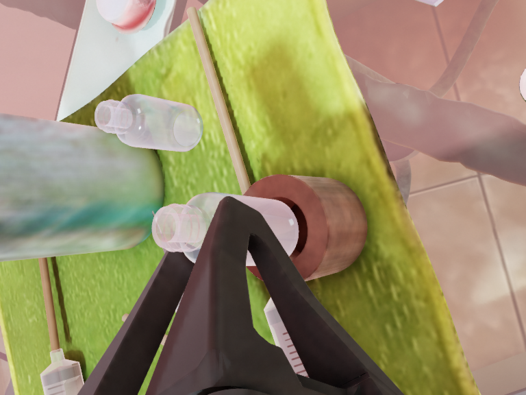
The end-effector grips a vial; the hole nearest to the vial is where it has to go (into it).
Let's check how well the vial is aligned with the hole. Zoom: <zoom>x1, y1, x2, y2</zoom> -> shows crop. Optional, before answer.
<zoom>120, 110, 350, 340</zoom>
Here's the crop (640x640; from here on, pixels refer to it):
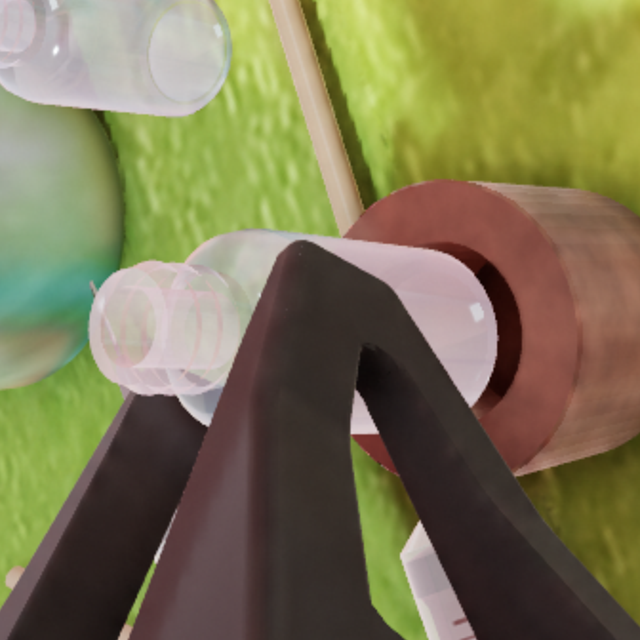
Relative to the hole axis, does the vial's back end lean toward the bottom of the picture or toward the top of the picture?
up
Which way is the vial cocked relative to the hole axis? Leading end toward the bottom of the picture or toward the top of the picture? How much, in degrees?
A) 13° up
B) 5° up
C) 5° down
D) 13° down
C
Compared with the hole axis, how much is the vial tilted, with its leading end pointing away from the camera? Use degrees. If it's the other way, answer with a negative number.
-5
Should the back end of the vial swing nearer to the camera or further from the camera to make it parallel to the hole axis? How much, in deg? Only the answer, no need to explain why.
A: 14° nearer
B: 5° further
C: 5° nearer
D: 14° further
C
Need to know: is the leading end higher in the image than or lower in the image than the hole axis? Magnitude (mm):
0.6 mm lower
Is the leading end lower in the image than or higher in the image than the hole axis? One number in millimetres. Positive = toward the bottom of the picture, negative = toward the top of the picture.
0.6
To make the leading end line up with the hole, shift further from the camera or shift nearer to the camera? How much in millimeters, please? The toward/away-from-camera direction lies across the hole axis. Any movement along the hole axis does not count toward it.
0.4 mm nearer
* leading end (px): (430, 340)
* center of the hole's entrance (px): (439, 334)
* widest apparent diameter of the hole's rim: 187 px
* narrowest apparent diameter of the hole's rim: 159 px
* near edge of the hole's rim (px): (521, 326)
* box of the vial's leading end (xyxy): [363, 254, 502, 427]
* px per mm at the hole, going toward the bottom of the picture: 7.7
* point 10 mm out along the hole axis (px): (398, 338)
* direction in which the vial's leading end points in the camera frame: [0.61, 0.08, 0.79]
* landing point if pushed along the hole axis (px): (437, 339)
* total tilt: 7°
